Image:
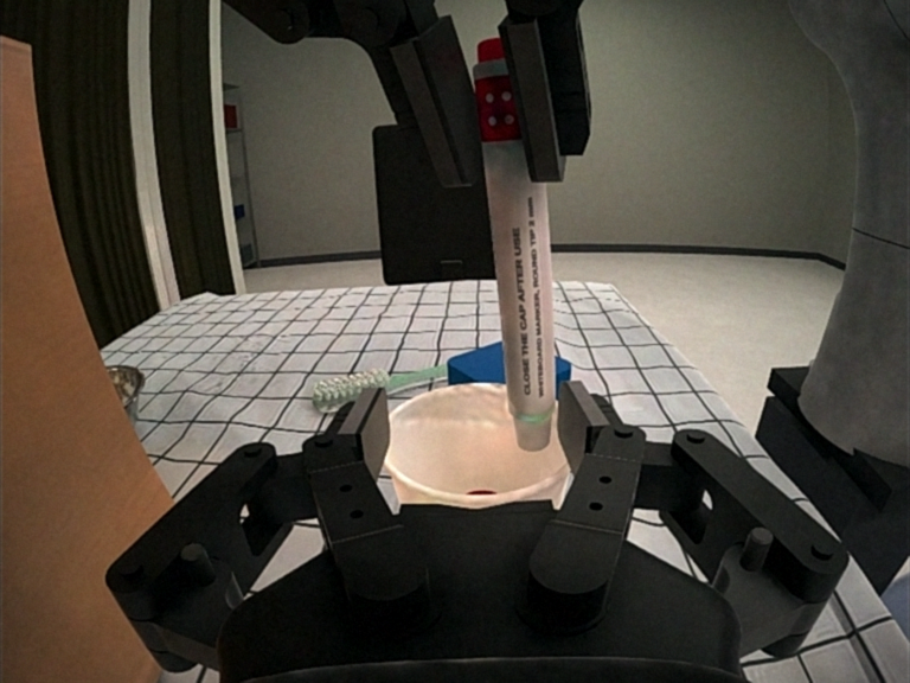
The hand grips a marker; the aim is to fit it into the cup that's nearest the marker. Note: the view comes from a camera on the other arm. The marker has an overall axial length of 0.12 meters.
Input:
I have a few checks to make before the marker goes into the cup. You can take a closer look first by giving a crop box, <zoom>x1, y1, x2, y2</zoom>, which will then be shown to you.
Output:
<zoom>310, 183, 810, 683</zoom>
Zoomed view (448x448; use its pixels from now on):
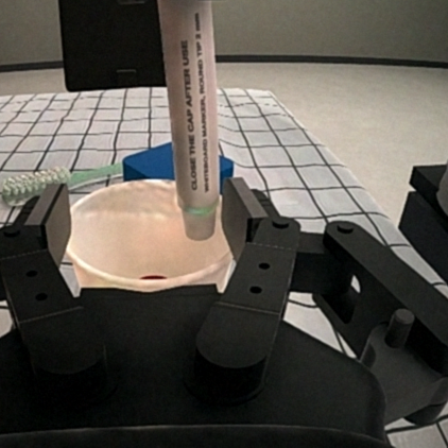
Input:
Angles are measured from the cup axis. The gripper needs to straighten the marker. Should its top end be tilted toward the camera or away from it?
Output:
away
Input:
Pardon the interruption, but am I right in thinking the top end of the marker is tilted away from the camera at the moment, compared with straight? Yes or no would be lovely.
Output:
No
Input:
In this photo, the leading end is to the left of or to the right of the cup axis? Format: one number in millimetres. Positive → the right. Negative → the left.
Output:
18.7
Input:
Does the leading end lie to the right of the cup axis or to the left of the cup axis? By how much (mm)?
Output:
18.7 mm right
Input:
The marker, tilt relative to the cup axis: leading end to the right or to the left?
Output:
right
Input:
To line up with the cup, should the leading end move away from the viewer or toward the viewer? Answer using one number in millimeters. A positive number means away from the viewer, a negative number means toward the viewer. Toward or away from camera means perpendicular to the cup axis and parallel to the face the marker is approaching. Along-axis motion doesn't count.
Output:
13.0
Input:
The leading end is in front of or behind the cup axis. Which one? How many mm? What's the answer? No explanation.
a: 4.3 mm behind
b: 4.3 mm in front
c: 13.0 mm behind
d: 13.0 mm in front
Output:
d
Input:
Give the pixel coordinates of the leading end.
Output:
(199, 231)
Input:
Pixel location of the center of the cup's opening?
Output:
(151, 222)
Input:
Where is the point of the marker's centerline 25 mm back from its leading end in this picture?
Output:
(197, 174)
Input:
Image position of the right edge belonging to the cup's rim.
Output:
(237, 222)
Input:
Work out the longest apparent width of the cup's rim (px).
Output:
172
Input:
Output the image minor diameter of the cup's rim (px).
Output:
98
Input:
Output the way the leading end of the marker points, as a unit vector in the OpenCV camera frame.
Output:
[0.13, 0.89, 0.44]
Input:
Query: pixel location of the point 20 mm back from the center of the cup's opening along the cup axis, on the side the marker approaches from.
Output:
(150, 178)
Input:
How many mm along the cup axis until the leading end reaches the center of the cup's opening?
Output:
4.7 mm
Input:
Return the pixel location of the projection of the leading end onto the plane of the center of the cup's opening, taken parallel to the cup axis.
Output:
(199, 241)
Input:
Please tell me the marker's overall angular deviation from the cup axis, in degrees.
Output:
6
